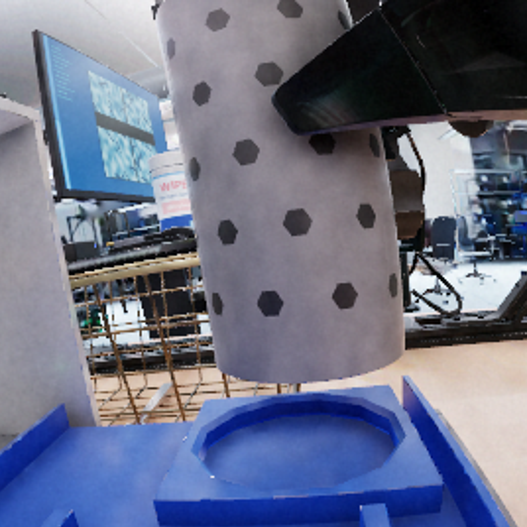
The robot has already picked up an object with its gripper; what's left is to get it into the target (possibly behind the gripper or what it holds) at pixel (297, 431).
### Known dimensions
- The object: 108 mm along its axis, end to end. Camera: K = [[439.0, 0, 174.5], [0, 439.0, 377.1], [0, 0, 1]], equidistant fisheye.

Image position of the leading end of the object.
(310, 351)

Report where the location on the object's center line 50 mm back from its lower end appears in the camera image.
(288, 185)

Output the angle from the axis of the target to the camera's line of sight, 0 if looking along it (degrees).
65°

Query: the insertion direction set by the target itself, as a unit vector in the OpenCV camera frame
[0.17, 0.94, 0.28]

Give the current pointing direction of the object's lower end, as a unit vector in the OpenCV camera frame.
[0.17, 0.95, 0.28]

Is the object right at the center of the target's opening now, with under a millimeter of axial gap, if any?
no

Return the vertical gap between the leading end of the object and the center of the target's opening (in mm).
24.3 mm

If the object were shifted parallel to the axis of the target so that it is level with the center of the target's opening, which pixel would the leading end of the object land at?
(315, 425)

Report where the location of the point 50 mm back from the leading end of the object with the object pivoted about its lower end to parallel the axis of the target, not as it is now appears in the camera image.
(288, 185)

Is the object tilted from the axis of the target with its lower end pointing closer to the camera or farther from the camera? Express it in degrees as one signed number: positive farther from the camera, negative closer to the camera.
0

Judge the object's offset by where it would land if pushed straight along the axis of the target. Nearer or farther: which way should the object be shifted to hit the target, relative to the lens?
Nearer

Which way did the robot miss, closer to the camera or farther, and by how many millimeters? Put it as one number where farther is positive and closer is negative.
+4.0 mm

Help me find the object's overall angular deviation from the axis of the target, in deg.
0°
